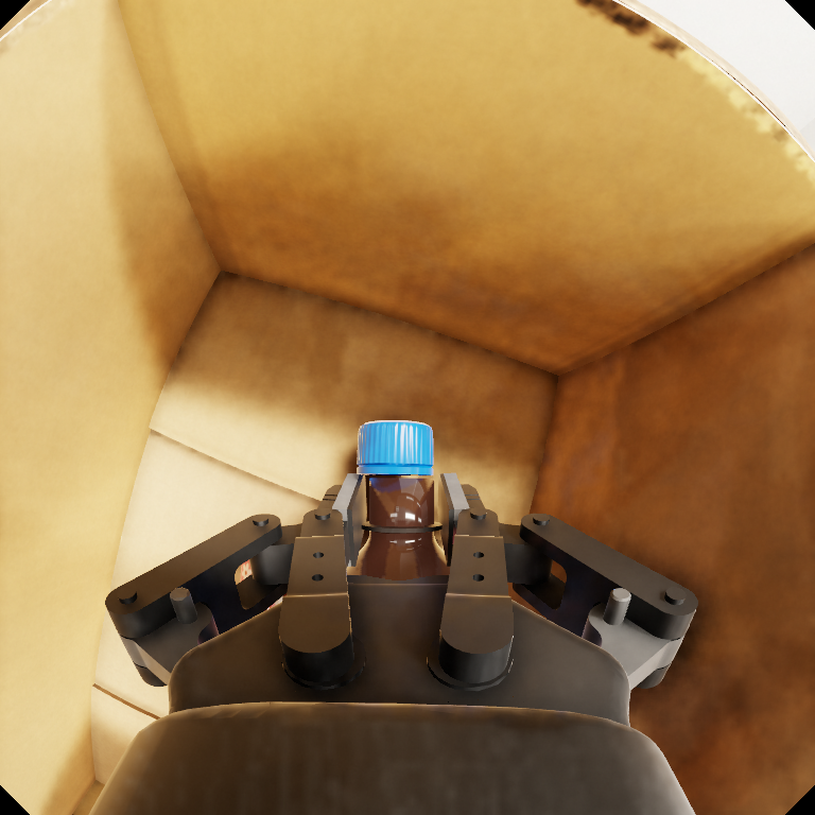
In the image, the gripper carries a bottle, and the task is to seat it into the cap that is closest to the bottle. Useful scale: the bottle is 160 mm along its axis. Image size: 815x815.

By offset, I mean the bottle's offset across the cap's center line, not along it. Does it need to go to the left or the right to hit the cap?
left
